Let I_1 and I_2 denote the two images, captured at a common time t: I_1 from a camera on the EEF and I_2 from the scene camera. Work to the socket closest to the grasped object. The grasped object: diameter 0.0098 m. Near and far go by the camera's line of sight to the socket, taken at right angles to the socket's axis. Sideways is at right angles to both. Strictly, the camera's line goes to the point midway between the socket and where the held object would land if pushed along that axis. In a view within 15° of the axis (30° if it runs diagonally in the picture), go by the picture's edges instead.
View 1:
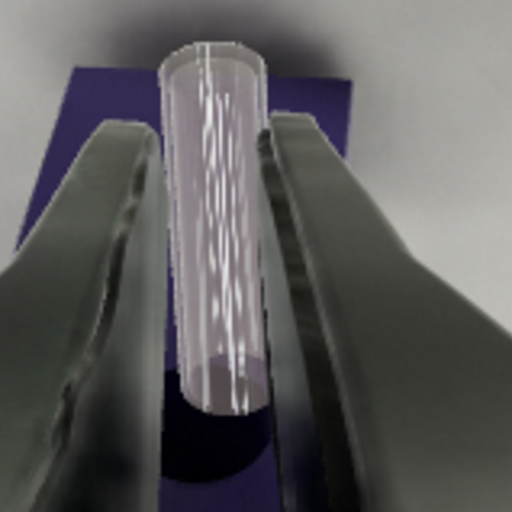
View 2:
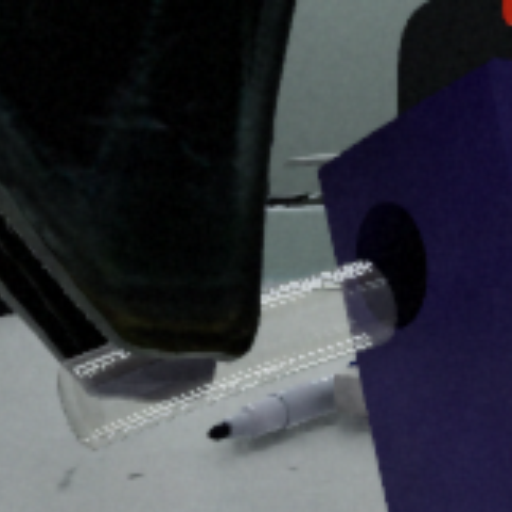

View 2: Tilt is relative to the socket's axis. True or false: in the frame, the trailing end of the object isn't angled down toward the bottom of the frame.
False

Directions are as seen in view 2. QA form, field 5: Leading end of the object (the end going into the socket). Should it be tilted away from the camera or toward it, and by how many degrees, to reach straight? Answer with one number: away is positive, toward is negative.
-3°

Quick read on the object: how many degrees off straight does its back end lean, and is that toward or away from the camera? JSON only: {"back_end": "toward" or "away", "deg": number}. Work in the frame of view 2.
{"back_end": "toward", "deg": 3}

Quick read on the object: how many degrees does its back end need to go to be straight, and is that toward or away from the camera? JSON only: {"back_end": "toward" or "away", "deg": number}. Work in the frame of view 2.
{"back_end": "away", "deg": 3}

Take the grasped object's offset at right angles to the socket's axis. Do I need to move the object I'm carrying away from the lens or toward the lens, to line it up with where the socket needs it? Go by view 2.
I need to move it toward the lens.

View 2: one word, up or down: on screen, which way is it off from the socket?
down
